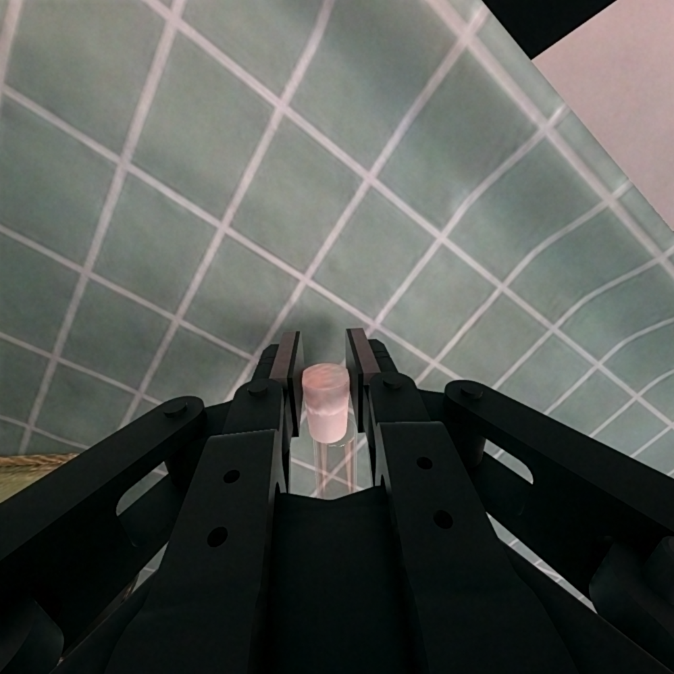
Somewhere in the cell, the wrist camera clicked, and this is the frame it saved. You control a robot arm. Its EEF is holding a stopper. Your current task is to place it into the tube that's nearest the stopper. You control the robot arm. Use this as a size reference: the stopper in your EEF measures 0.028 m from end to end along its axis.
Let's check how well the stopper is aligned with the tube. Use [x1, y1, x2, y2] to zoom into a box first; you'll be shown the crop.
[290, 350, 430, 490]
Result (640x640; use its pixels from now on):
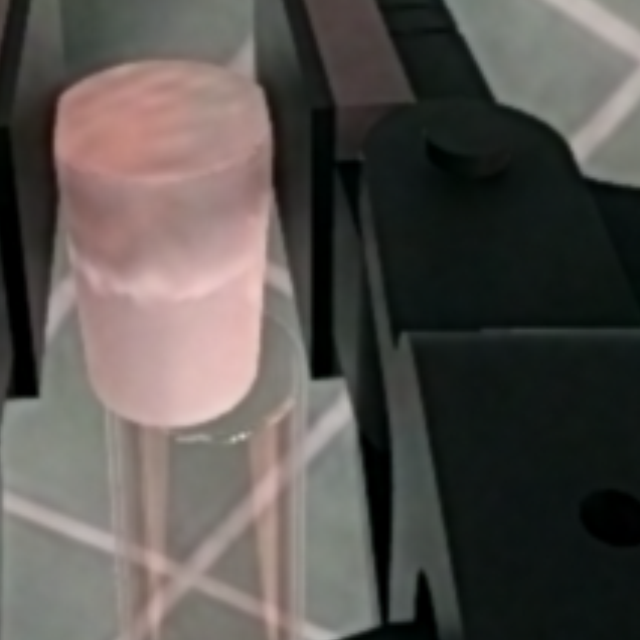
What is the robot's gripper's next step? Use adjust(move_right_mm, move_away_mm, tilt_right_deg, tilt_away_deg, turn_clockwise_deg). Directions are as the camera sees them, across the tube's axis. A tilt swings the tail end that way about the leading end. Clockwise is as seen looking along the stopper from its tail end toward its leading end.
adjust(3.1, 3.1, 0, 0, 0)
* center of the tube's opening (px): (204, 363)
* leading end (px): (173, 368)
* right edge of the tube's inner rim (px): (298, 359)
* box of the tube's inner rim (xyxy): [111, 302, 297, 432]
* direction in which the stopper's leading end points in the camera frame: [0.02, 0.91, 0.41]
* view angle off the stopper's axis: 48 degrees
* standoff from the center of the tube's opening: 2.3 mm
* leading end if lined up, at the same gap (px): (204, 344)
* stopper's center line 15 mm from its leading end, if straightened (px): (167, 238)
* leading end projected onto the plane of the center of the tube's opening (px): (173, 387)
